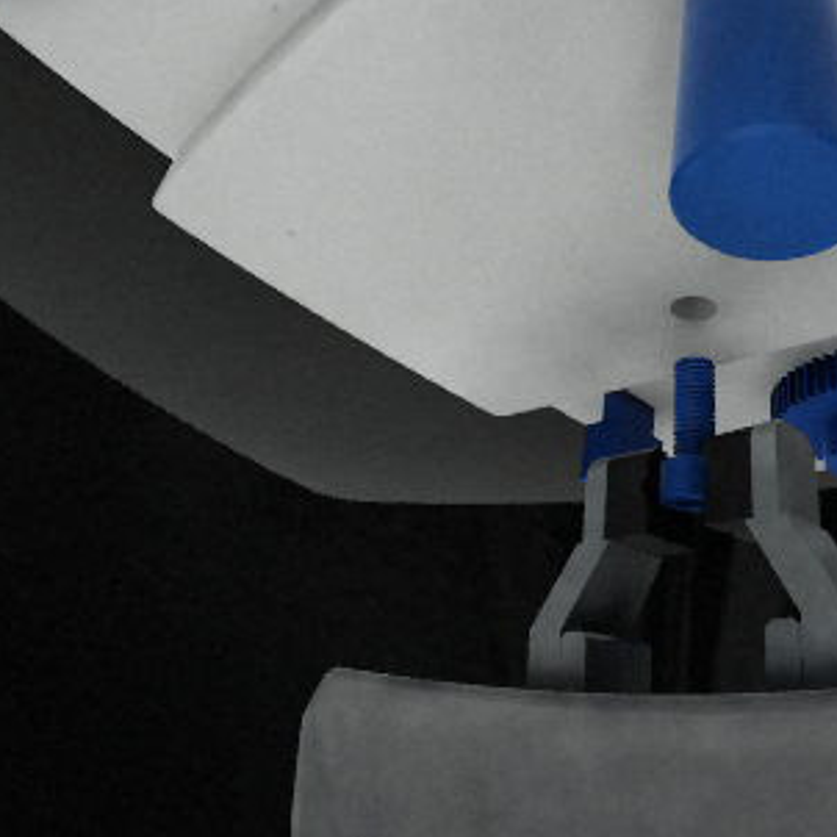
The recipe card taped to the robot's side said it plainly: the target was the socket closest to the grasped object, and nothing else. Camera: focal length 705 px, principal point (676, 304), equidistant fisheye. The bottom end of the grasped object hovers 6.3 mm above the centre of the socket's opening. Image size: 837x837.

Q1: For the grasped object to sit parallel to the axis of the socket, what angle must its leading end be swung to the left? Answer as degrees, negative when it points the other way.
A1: -2

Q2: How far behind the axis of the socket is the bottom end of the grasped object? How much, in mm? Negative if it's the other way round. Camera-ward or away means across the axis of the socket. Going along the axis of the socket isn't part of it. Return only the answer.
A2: 11

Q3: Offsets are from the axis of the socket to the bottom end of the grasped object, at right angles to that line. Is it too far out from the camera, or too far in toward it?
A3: Too far out from the camera, 11 mm.

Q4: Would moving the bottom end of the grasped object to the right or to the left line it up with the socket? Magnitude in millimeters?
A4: 1 mm left

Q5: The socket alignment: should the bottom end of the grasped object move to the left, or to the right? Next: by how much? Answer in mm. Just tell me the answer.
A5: 1 mm left

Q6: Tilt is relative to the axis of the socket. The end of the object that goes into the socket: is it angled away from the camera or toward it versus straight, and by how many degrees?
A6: Toward the camera, 3°

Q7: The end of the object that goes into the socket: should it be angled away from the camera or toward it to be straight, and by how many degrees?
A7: Away from the camera, 3°

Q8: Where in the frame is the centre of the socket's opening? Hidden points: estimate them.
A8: (694, 309)

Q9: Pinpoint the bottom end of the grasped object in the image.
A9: (694, 364)

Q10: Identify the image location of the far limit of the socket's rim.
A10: (693, 321)

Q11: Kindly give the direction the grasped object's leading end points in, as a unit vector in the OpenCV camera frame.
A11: [0.00, -0.87, 0.49]

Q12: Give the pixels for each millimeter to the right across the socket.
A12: 5.3

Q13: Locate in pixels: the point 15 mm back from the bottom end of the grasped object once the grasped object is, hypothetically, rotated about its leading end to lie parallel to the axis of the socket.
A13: (692, 434)

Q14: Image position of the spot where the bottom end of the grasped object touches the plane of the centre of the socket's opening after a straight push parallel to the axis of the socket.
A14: (695, 337)

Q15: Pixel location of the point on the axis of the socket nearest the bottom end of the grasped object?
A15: (692, 338)

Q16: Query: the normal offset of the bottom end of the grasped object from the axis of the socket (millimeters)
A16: 11
